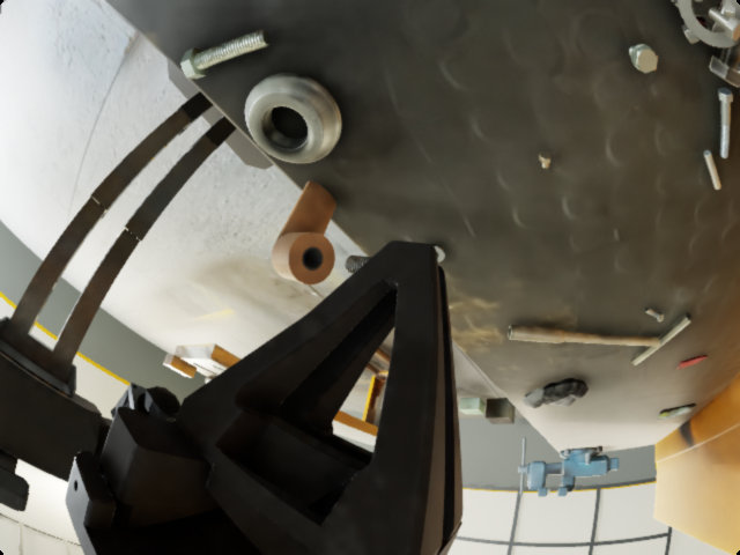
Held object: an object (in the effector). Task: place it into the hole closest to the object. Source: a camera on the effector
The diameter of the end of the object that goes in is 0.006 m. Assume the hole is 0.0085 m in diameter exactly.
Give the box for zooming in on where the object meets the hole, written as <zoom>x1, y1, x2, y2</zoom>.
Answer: <zoom>240, 200, 370, 330</zoom>
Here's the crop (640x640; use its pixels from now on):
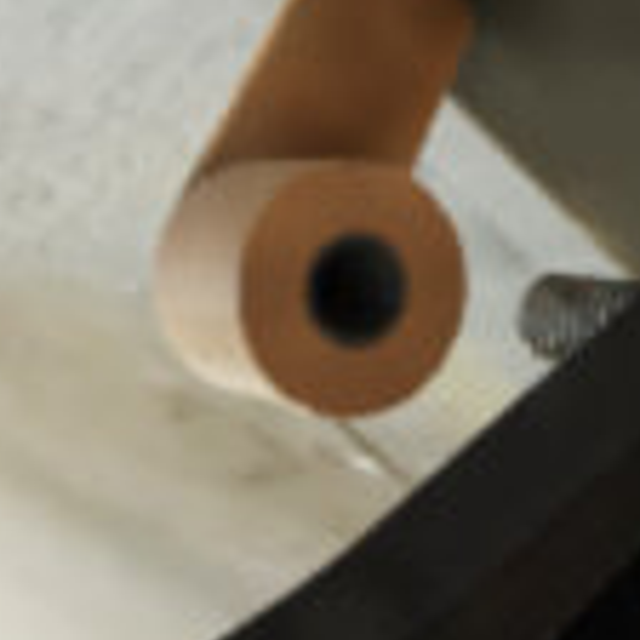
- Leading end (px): [537, 316]
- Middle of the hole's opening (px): [357, 290]
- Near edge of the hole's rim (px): [312, 284]
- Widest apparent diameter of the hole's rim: 99 px
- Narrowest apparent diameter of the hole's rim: 87 px
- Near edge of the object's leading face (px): [511, 312]
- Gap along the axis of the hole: 34 mm
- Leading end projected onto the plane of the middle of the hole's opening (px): [322, 287]
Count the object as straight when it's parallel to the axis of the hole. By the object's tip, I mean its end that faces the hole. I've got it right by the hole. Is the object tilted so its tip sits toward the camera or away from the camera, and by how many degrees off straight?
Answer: Tip toward the camera, 21.1°
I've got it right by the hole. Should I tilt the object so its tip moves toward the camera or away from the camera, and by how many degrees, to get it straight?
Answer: Tip away from the camera, 21.1°
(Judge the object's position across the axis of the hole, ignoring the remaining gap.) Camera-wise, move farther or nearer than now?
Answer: Farther
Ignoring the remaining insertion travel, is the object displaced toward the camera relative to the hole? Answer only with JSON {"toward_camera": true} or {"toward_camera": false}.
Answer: {"toward_camera": true}
